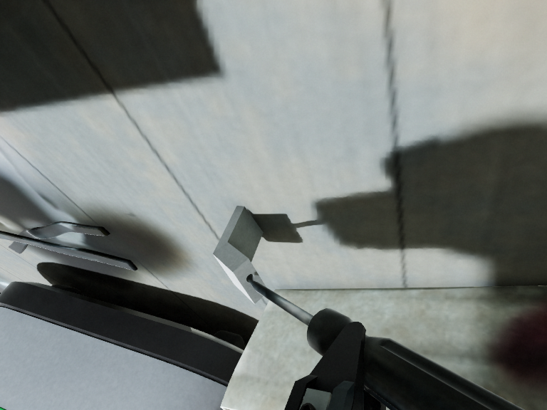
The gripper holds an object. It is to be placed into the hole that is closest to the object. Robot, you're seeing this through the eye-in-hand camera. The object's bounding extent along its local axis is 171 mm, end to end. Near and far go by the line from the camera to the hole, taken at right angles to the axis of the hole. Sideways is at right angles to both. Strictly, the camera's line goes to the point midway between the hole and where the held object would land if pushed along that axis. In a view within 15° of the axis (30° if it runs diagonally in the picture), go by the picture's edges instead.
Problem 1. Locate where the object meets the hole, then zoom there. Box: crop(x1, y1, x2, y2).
crop(210, 240, 310, 340)
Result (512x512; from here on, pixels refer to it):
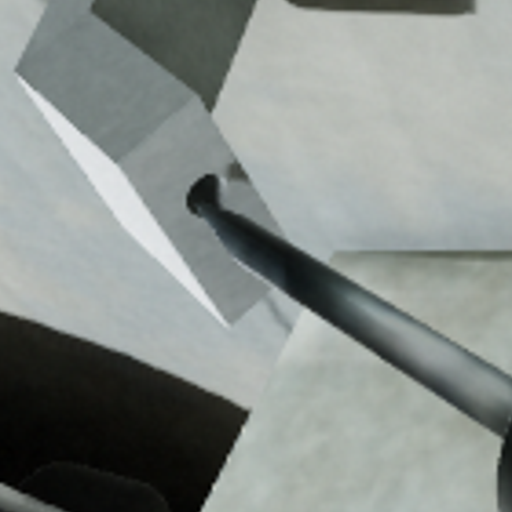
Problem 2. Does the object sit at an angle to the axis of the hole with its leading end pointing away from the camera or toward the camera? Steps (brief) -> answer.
Leading end at (208, 217)
50 mm back along its center line: (403, 343)
If it were straight, that would be at (428, 412)
The difference has a component of 54.3 px toward the camera
At about 5.61 px/mm, that's 54.3 / 5.61 = 9.7 mm
Its tail end leans asin(9.7 / 50) = 11° that way, so its leading end points away from the camera
So: Away
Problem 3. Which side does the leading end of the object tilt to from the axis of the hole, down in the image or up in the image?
Down
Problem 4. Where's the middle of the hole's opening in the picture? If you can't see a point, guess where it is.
(207, 196)
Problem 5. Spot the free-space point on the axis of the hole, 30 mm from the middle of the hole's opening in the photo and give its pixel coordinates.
(326, 299)
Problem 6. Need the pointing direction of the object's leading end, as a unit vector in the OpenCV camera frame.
[-0.51, -0.07, 0.86]
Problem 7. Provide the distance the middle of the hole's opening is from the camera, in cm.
23.0 cm
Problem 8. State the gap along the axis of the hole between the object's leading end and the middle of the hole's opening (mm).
3.5 mm
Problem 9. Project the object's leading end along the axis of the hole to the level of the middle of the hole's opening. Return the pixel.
(195, 206)
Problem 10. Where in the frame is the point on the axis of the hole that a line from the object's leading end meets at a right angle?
(219, 207)
